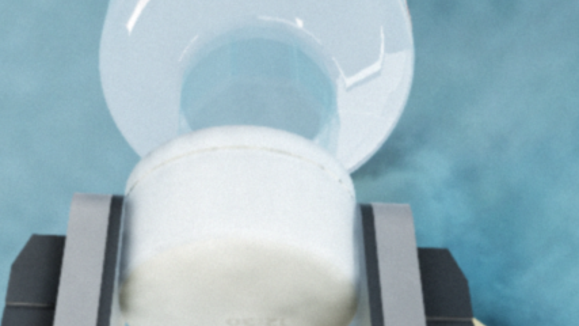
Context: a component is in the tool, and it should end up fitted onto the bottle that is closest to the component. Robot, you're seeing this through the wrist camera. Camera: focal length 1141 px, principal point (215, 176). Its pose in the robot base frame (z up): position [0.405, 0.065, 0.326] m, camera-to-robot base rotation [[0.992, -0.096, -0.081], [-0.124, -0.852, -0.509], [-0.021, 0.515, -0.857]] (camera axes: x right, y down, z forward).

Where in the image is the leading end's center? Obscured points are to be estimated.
(239, 198)
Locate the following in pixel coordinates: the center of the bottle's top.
(256, 148)
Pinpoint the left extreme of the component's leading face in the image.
(125, 198)
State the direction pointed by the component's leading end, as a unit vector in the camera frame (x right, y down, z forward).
[0.02, -0.79, 0.62]
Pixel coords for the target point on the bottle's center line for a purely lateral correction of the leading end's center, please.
(258, 219)
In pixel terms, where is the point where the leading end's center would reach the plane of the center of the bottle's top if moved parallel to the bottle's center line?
(239, 129)
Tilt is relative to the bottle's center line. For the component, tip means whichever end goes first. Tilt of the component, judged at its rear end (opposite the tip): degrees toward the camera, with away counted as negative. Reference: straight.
-21°
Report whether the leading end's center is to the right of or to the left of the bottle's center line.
left
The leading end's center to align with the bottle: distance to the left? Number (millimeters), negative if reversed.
-3
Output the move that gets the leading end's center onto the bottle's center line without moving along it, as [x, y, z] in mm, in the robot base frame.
[2.2, -3.6, 0.0]
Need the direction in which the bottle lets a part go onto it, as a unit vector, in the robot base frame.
[0.00, 0.00, -1.00]
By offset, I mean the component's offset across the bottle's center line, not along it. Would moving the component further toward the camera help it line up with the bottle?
No
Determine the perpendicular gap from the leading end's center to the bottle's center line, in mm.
4 mm
